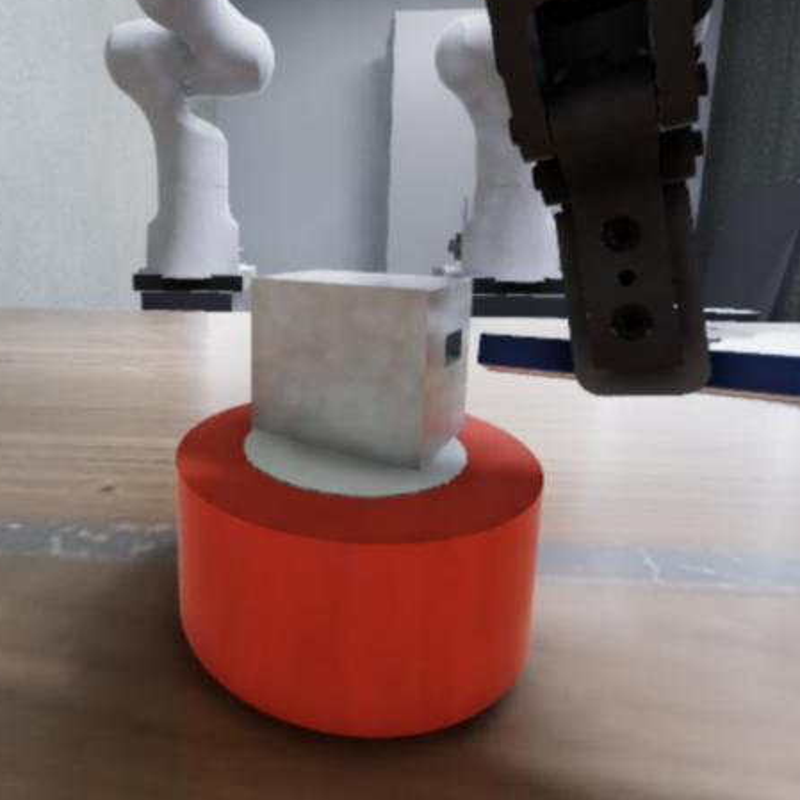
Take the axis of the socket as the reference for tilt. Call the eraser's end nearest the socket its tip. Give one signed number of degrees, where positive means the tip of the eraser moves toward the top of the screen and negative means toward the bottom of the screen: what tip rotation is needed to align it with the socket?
2
